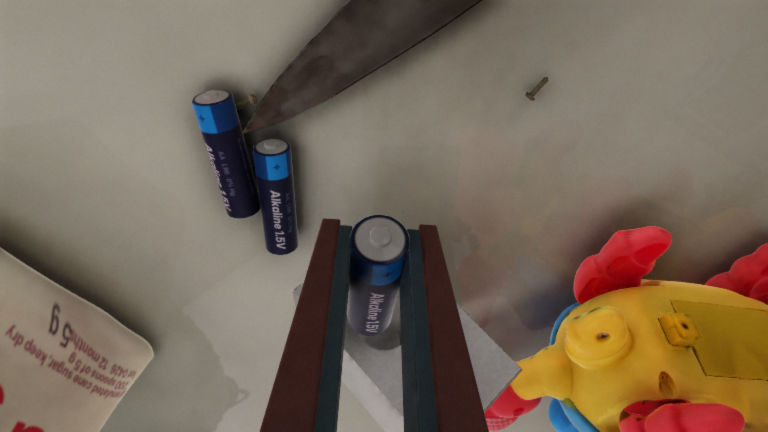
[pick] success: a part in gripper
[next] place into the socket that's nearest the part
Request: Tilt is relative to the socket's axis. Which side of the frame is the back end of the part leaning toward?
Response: Left
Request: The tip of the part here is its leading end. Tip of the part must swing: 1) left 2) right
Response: 1
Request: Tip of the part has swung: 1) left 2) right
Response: 2
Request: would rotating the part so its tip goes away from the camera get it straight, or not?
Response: yes
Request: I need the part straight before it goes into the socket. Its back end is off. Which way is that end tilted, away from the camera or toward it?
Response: Away from the camera.
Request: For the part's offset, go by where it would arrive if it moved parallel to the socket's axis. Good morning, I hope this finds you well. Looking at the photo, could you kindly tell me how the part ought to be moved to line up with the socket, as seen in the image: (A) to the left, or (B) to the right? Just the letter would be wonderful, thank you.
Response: B
